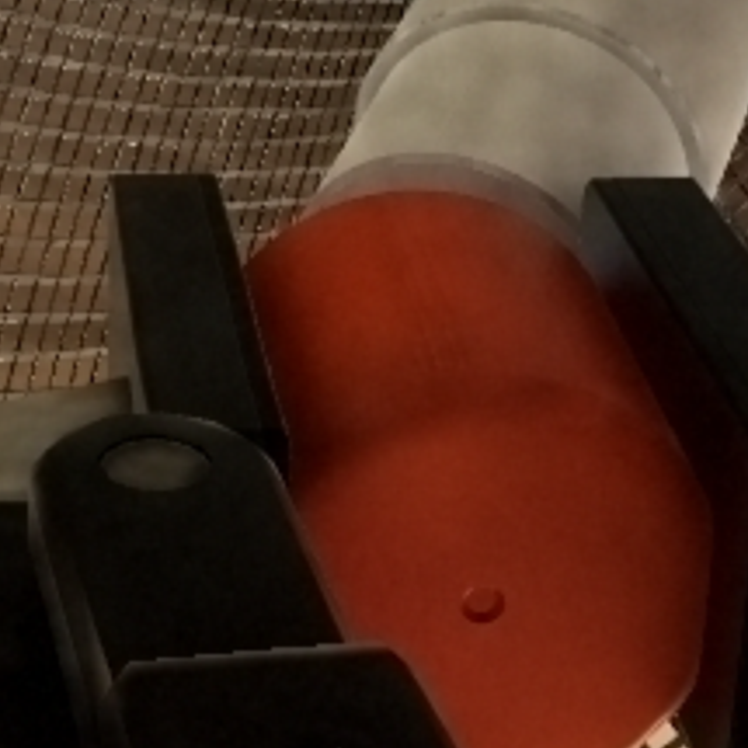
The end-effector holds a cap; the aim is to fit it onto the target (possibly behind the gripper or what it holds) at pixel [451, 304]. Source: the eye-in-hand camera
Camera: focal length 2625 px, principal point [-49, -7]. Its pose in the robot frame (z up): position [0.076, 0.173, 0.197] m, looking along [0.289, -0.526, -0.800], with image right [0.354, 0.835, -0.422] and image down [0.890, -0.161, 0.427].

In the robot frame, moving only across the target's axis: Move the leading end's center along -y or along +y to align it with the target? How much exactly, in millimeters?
-y, 0.2 mm

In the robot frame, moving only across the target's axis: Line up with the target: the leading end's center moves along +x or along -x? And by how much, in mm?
+x, 0.6 mm

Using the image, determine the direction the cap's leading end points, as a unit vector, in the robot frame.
[-0.01, -0.45, -0.90]

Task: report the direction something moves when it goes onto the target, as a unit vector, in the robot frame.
[0.00, 0.00, -1.00]

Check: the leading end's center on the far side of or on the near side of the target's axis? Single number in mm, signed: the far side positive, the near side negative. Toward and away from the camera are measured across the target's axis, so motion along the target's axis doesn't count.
-0.6

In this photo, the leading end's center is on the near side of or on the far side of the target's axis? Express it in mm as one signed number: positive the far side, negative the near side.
-0.6

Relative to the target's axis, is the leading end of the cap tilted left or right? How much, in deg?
left, 20 deg

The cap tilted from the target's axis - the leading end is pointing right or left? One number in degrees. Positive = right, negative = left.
-20

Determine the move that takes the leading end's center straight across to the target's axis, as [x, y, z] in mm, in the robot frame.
[0.6, -0.2, 0.0]

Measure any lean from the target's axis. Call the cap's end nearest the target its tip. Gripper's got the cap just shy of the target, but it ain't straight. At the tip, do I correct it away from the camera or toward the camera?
Toward
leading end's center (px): [405, 384]
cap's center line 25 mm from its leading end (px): [480, 596]
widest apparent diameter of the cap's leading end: 428 px
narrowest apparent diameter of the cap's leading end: 378 px
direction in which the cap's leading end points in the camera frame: [0.00, -0.32, 0.95]
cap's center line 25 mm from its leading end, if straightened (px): [277, 631]
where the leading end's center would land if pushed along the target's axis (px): [451, 296]
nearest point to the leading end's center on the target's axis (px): [406, 392]
